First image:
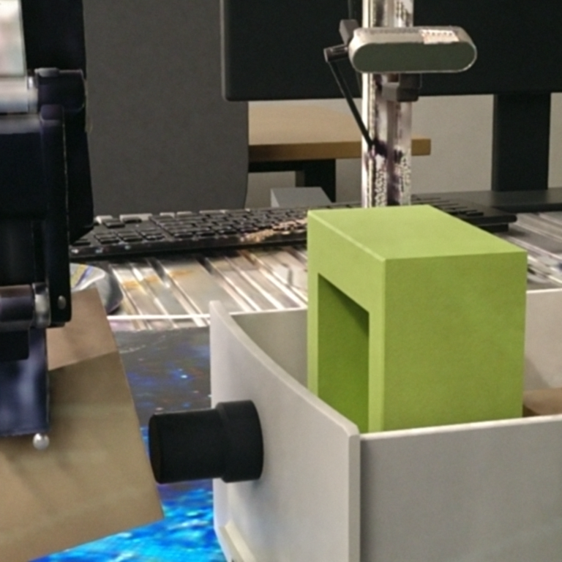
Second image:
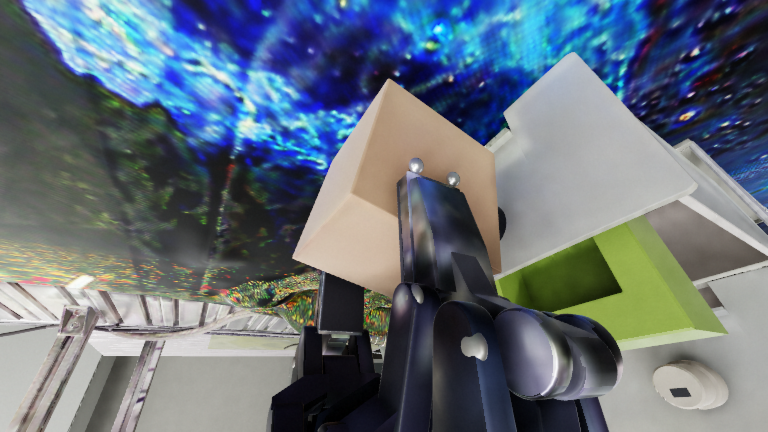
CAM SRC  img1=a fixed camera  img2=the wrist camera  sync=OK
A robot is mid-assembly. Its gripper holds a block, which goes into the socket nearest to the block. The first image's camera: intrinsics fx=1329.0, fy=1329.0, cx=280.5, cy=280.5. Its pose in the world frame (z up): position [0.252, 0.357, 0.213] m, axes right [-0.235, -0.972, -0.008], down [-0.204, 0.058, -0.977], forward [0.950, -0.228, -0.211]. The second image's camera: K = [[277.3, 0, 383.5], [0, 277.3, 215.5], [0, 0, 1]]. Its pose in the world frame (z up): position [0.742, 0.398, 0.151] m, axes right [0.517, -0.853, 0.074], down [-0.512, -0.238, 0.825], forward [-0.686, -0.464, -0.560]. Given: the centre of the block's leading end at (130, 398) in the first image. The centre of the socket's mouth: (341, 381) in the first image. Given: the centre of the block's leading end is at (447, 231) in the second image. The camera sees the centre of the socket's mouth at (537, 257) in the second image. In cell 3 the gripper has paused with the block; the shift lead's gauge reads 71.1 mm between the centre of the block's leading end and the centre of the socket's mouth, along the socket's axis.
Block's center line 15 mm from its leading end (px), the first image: (84, 412)
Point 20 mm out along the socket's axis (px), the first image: (283, 385)
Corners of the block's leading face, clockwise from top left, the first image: (96, 285), (118, 349), (166, 519), (139, 439)
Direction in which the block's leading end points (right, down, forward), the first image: [0.95, -0.27, 0.15]
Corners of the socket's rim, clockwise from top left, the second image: (484, 235), (564, 187), (623, 292), (511, 323)
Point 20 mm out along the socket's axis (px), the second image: (516, 250)
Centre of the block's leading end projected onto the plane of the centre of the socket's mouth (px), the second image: (536, 256)
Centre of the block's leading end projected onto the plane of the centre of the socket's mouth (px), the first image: (341, 382)

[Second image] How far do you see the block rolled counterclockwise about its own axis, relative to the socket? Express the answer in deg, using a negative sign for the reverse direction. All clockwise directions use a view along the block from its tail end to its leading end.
-6

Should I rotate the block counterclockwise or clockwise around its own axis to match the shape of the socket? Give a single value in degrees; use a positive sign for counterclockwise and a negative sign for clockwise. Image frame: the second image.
6

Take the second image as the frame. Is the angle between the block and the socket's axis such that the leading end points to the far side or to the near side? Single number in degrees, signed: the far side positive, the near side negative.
-7

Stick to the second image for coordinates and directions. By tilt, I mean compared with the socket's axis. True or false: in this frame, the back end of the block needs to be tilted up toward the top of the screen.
False
